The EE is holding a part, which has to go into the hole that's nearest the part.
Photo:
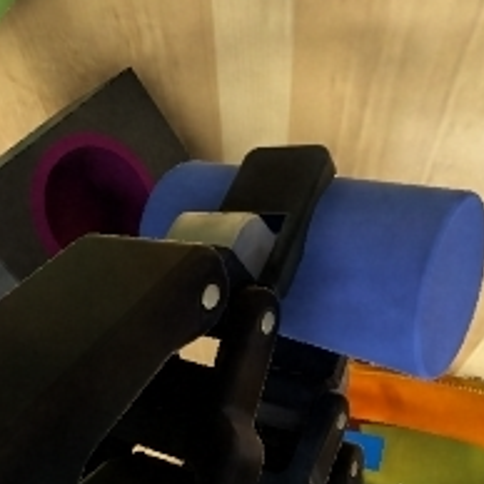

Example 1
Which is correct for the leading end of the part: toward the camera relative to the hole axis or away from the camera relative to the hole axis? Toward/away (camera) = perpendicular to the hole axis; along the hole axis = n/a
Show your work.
Leading end at (187, 231), hole at (102, 209)
Gap along the axis ≈ 39.8 mm
Pushed straight in, it lands at (106, 253)
Its miss has a component of 11.1 px toward the camera
Scale that way ≈ 2.47 px/mm
Offset = 11.1 / 2.47 = 4.5 mm
Answer: toward
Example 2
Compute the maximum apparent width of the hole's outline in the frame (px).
132 px
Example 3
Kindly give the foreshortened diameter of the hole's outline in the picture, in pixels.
104 px
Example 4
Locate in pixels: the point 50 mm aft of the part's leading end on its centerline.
(347, 268)
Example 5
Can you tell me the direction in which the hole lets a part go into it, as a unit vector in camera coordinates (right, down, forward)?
[-0.71, 0.15, 0.69]
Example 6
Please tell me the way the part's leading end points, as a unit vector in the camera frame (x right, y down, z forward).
[-0.77, -0.20, 0.61]
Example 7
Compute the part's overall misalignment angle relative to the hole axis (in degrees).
21°
